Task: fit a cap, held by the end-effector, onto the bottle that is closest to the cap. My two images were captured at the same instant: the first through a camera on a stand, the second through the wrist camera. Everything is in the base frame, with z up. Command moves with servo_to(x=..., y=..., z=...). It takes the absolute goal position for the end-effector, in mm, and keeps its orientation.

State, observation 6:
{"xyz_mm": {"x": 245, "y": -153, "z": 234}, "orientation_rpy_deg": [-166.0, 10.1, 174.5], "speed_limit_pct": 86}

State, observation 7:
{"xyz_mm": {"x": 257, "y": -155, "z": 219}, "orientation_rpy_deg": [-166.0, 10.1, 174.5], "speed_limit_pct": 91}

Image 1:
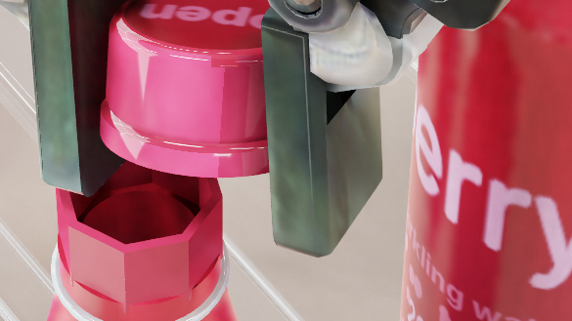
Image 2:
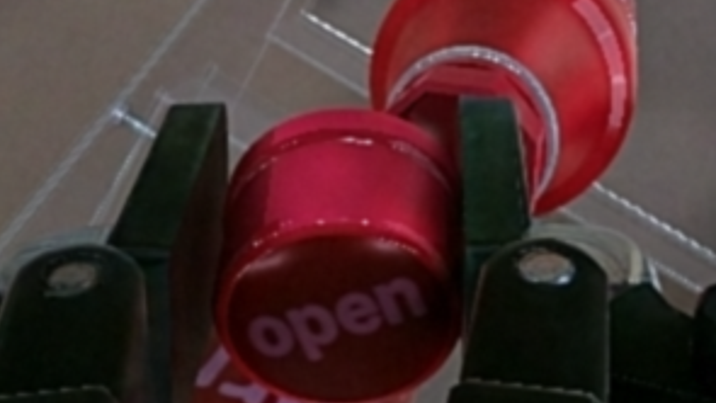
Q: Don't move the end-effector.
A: servo_to(x=257, y=-155, z=219)
